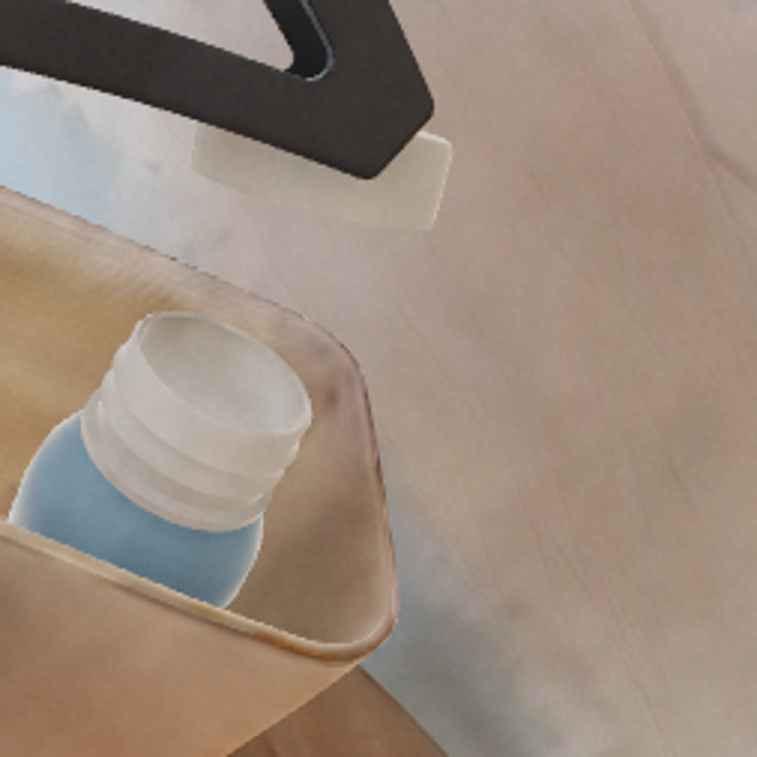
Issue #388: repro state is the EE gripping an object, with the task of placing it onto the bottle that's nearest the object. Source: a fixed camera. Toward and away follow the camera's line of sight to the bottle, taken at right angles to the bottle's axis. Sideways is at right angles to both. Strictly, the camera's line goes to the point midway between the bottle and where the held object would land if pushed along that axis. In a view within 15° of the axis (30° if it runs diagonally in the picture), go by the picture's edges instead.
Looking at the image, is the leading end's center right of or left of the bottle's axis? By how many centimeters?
0.20 cm left
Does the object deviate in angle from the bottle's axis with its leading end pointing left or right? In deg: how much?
15° right
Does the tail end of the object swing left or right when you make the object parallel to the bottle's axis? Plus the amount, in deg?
15° right
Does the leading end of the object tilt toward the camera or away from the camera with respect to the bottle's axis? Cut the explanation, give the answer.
toward
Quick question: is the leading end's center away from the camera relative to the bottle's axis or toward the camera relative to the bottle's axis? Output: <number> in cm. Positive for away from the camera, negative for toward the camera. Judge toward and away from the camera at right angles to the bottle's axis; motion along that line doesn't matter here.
+0.55
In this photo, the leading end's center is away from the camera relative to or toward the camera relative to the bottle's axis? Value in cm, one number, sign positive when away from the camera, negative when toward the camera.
+0.55
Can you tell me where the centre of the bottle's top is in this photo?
(226, 368)
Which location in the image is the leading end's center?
(310, 191)
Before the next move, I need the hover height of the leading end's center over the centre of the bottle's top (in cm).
3.33
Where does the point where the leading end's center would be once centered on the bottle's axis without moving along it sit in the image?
(317, 205)
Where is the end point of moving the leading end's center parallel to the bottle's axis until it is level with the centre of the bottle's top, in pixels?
(223, 350)
